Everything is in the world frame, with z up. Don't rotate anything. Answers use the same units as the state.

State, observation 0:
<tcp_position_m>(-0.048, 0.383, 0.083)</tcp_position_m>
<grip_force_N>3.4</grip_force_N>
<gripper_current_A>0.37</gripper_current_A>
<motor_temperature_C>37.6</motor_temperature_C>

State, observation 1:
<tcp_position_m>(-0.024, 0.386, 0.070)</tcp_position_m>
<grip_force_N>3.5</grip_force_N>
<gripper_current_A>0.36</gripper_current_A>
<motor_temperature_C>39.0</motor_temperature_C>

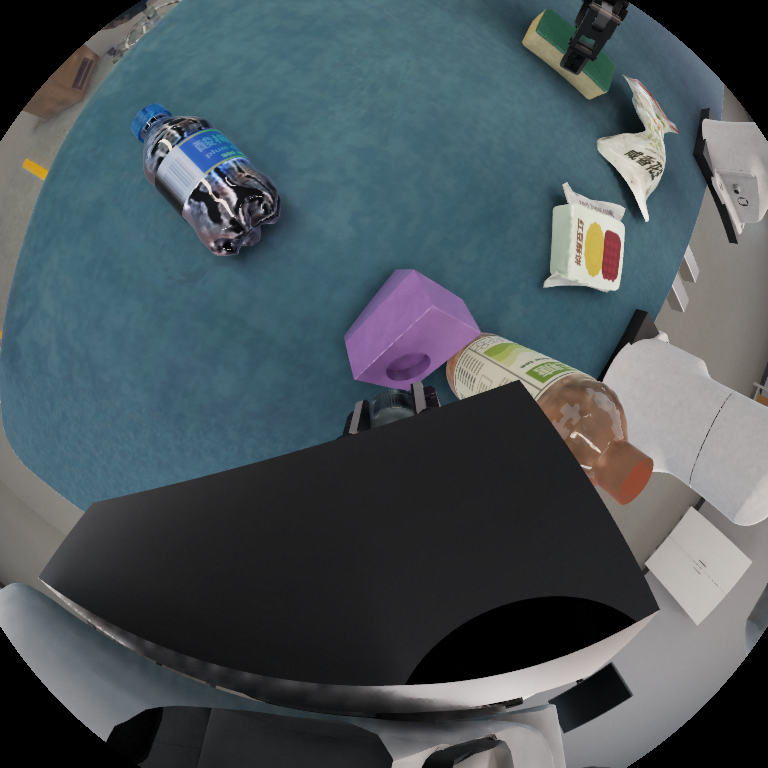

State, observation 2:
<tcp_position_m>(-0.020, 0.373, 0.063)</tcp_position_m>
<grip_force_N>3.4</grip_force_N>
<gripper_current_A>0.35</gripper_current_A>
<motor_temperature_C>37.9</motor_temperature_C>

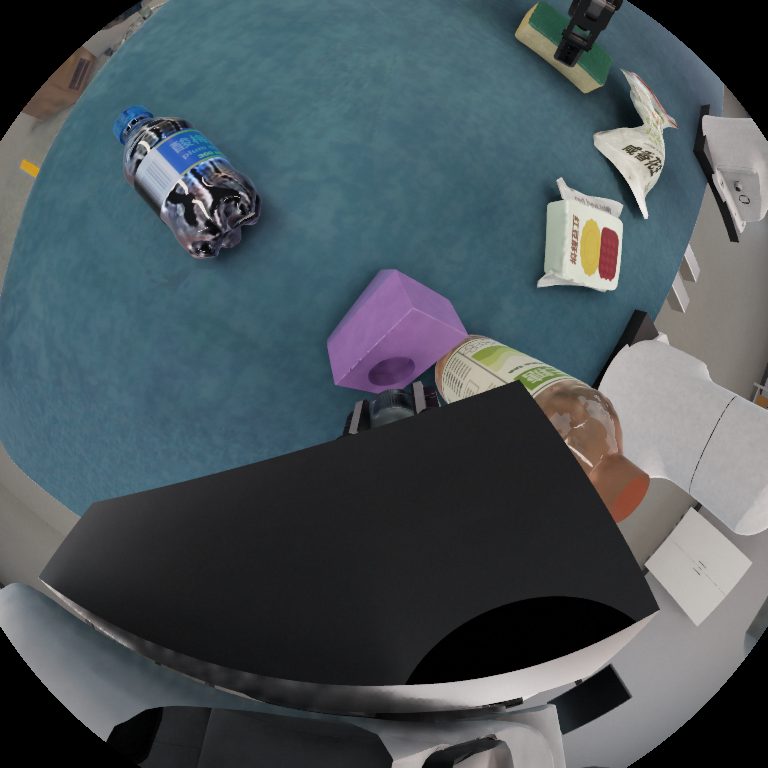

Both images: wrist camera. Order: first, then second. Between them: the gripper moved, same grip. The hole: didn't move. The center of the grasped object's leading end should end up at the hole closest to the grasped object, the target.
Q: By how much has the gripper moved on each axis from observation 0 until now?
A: (0.028, -0.010, -0.020)
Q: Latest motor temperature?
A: 37.9 C
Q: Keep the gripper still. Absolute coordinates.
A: (-0.020, 0.373, 0.063)
